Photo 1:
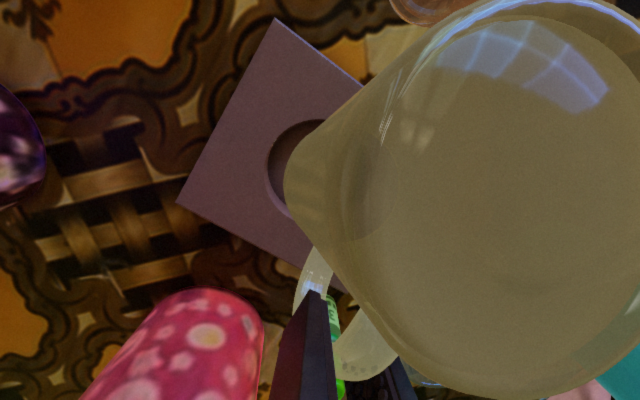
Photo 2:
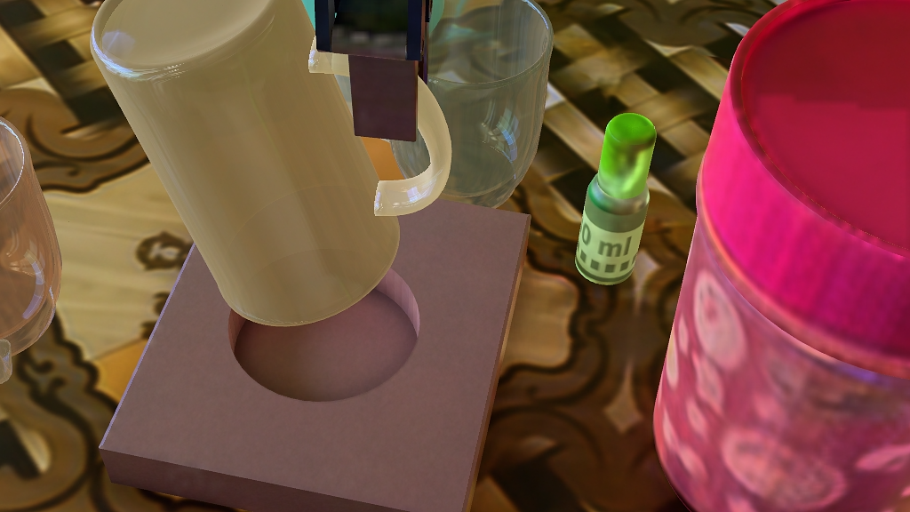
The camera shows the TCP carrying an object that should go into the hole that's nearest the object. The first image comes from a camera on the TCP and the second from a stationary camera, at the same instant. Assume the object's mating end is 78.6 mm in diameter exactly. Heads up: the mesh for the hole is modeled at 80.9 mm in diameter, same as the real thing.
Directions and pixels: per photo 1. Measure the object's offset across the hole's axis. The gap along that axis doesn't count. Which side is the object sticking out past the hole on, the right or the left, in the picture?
right
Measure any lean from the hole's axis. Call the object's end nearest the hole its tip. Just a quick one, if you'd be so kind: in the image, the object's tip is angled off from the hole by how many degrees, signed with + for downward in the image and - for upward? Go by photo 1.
+13.4°
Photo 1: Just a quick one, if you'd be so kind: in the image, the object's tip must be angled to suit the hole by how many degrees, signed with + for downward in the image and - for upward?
-13.4°
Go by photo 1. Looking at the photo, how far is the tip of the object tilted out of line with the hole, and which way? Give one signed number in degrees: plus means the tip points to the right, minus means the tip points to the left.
-7.0°
